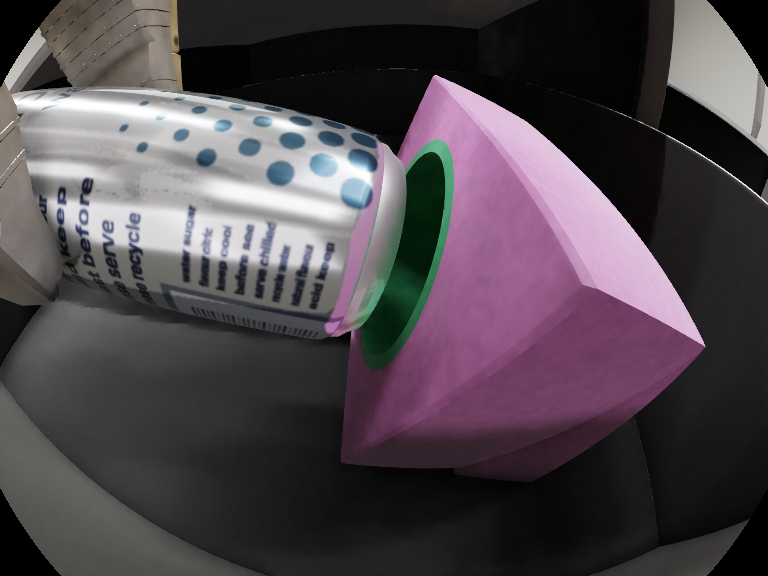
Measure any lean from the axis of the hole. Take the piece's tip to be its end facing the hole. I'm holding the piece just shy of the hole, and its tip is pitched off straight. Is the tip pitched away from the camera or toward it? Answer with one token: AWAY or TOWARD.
AWAY
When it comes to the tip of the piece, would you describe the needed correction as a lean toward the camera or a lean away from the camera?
Toward
